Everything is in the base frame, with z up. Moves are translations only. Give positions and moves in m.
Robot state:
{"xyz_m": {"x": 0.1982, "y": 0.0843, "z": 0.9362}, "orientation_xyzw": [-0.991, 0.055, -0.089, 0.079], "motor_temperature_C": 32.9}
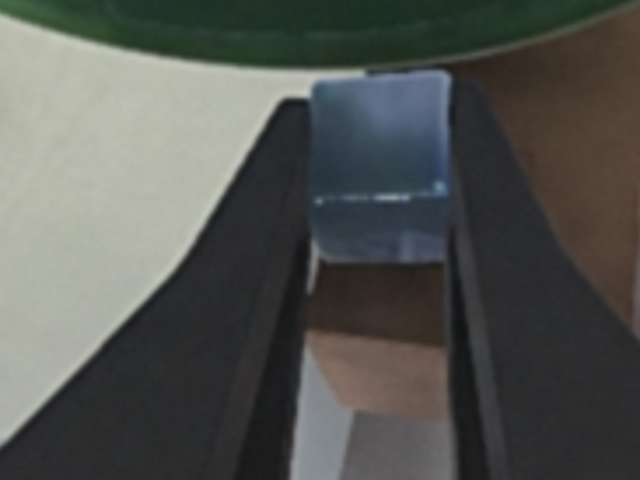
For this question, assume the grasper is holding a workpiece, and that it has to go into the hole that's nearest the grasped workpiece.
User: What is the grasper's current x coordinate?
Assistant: 0.1982
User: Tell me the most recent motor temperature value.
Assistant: 32.9 C
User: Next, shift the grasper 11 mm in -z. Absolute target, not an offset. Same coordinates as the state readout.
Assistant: {"x": 0.1982, "y": 0.0843, "z": 0.9252}
